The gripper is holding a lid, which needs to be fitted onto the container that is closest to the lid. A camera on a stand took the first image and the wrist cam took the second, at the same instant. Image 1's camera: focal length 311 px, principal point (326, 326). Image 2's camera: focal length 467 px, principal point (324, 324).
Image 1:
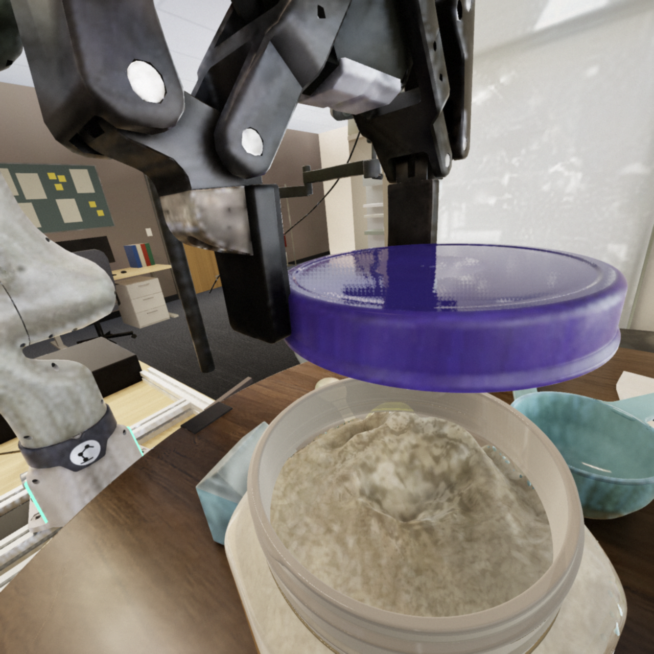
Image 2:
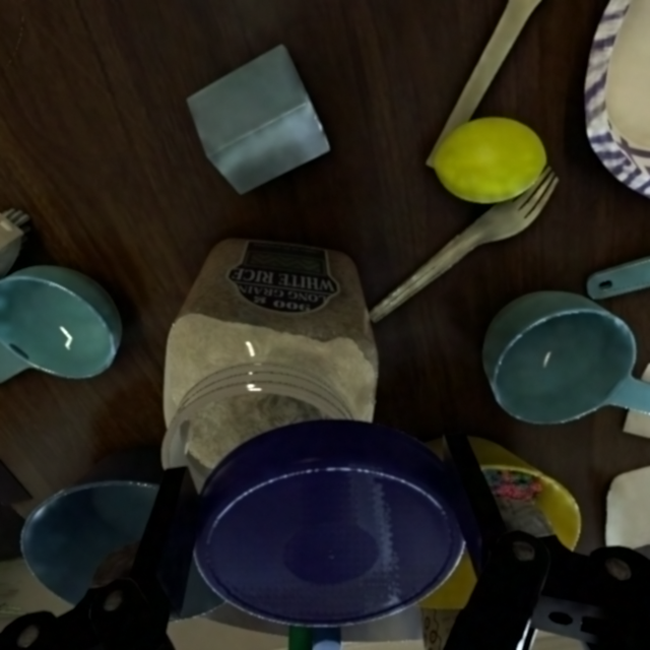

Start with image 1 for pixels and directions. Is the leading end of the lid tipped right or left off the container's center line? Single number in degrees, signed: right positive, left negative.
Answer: -1
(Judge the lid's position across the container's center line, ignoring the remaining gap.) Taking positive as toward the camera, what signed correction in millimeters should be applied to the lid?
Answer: +27 mm
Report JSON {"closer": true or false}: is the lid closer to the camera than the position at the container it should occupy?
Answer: {"closer": false}
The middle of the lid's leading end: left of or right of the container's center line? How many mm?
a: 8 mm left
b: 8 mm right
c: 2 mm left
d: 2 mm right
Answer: b
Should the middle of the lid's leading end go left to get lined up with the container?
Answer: Yes
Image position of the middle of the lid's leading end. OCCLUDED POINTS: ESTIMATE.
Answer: (424, 311)
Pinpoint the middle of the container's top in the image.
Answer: (396, 443)
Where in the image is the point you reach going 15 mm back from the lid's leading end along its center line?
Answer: (426, 265)
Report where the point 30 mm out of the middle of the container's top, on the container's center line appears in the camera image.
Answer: (395, 352)
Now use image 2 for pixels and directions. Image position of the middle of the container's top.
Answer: (263, 469)
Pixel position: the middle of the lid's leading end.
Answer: (328, 516)
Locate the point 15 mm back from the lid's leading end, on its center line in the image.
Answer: (330, 554)
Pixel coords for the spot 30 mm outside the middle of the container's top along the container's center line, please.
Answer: (257, 529)
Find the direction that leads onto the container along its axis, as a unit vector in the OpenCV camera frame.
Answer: [-0.04, -0.49, 0.87]
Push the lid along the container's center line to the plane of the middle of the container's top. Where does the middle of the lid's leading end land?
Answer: (325, 453)
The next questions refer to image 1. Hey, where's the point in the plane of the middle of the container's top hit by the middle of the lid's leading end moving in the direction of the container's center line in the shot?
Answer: (422, 393)
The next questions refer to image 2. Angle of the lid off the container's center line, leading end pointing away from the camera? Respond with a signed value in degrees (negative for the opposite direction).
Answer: -1
